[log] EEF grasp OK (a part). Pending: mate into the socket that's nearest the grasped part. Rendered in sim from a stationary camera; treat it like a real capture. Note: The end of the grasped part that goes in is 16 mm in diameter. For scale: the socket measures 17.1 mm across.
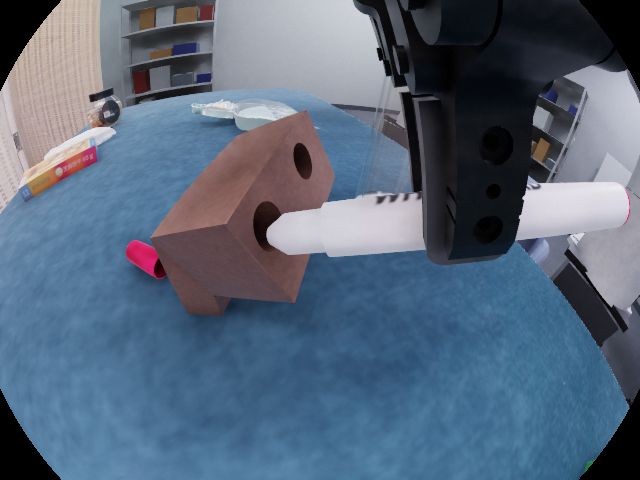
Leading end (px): (271, 235)
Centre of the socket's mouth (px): (269, 226)
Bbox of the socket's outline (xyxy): [253, 201, 283, 252]
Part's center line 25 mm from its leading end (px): (348, 227)
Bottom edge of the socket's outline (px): (272, 252)
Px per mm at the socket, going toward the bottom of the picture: 3.0
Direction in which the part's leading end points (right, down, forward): [-0.95, 0.09, 0.30]
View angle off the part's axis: 61°
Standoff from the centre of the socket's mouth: 2 mm
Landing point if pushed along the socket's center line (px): (266, 236)
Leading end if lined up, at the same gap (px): (274, 225)

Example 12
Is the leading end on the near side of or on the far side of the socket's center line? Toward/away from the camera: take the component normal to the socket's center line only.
Near side

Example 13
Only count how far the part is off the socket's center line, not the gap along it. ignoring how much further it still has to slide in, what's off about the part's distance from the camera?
it's too close

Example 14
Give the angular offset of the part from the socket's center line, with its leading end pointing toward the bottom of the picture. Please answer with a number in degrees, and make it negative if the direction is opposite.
0

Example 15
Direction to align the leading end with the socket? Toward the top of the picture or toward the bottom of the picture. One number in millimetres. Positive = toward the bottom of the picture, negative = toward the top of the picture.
-3

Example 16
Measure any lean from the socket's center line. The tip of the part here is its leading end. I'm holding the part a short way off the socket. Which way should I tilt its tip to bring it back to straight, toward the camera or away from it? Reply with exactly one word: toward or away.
away

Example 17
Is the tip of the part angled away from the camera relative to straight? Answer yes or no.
no
